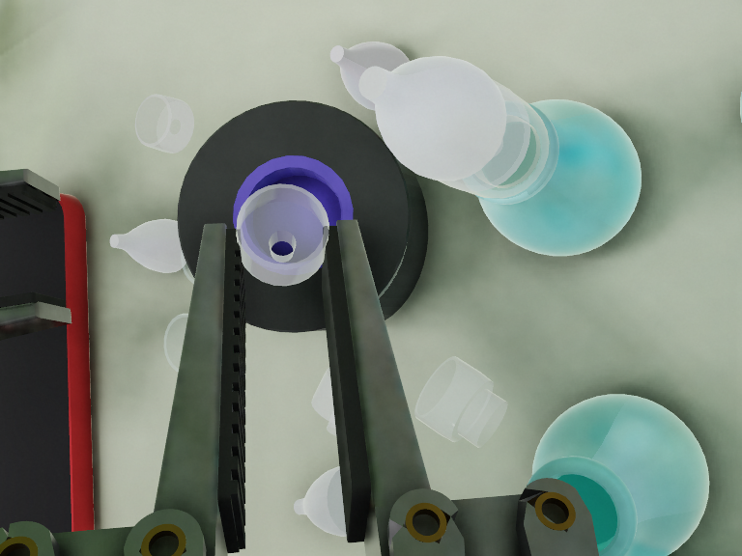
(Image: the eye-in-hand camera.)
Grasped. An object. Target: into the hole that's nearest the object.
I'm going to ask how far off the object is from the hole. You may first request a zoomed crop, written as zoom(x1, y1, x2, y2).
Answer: zoom(150, 140, 420, 410)
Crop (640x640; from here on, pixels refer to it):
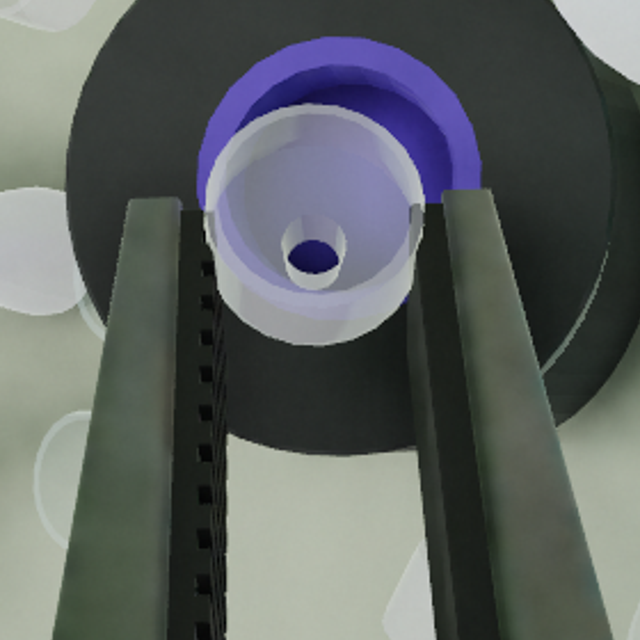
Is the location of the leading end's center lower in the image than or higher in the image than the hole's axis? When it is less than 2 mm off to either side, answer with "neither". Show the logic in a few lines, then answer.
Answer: Leading end at (313, 264), hole at (338, 177)
Gap along the axis ≈ 15.0 mm
Pushed straight in, it lands at (335, 278)
Its miss has a component of 100.6 px toward the bottom of the picture
Scale that way ≈ 9.33 px/mm
Offset = 100.6 / 9.33 = 10.8 mm
So: Lower
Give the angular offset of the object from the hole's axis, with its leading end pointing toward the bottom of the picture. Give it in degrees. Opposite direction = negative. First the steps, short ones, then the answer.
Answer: Leading end at (313, 264)
10 mm back along its center line: (314, 229)
If it were straight, that would be at (295, 254)
The difference has a component of 25.2 px toward the top of the picture
At about 10.87 px/mm, that's 25.2 / 10.87 = 2.3 mm
Its tail end leans asin(2.3 / 10) = 13° that way, so its leading end points toward the bottom of the picture
So: +13
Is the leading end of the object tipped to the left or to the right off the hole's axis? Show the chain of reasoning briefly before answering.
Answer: Leading end at (313, 264)
10 mm back along its center line: (314, 229)
If it were straight, that would be at (295, 254)
The difference has a component of 17.9 px to the right
At about 10.87 px/mm, that's 17.9 / 10.87 = 1.6 mm
Its tail end leans asin(1.6 / 10) = 9° that way, so its leading end points to the left
So: Left
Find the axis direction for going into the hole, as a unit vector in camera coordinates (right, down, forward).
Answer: [0.03, 0.06, 1.00]
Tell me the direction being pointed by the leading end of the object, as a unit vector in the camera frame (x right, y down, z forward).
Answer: [-0.13, 0.29, 0.95]
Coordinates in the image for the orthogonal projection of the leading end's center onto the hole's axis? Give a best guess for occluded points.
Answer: (316, 155)
